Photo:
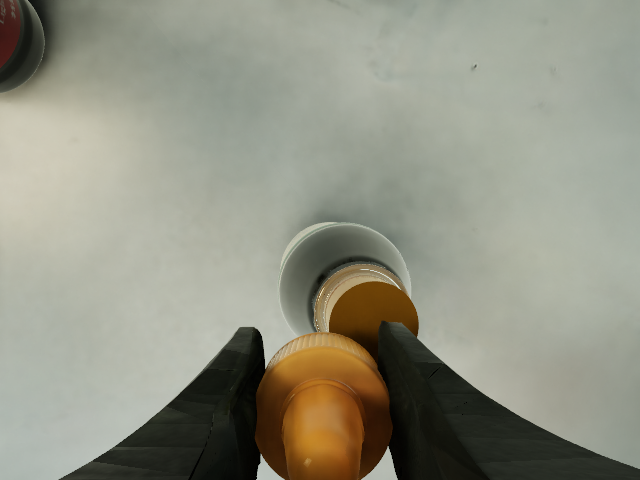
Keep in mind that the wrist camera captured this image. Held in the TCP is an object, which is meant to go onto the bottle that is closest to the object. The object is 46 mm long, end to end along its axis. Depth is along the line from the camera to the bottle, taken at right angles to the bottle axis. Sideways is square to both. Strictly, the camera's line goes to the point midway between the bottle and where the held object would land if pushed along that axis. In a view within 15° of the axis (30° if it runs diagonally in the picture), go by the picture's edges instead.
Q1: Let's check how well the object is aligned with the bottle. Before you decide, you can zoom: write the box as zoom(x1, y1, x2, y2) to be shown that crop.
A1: zoom(120, 150, 450, 480)
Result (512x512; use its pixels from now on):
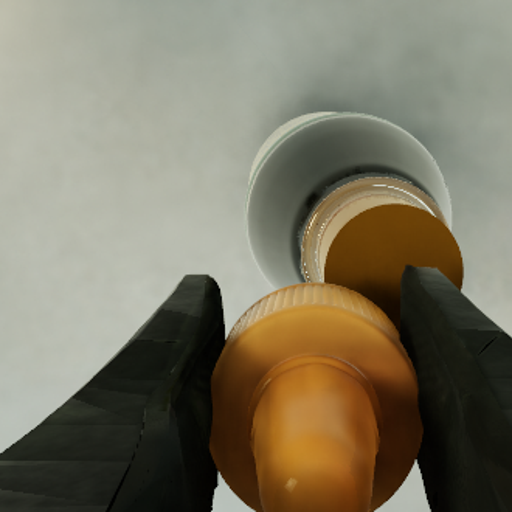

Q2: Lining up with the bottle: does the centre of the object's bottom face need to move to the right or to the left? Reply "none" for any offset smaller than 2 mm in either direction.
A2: Right

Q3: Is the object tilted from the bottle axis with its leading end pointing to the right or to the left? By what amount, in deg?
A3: Right, 1°

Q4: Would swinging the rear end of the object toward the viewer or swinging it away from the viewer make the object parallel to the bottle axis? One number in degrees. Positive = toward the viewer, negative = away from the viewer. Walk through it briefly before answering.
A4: Leading end at (313, 379)
30 mm back along its center line: (315, 447)
If it were straight, that would be at (332, 471)
The difference has a component of 27.8 px toward the viewer
At about 8.14 px/mm, that's 27.8 / 8.14 = 3.4 mm
Its rear end leans asin(3.4 / 30) = 7° that way, so its leading end points away from the viewer
So: -7

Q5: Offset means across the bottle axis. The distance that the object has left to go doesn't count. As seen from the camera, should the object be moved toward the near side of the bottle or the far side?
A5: near

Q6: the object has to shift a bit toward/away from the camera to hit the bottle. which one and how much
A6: toward, 6.4 mm
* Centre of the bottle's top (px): (394, 273)
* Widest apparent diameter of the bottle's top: 143 px
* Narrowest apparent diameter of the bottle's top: 137 px
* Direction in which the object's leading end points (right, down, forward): [0.00, 0.05, 1.00]
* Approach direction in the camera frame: [-0.07, -0.04, 1.00]
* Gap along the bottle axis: 13.3 mm
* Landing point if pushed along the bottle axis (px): (308, 351)
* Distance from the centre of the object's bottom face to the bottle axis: 20.6 mm
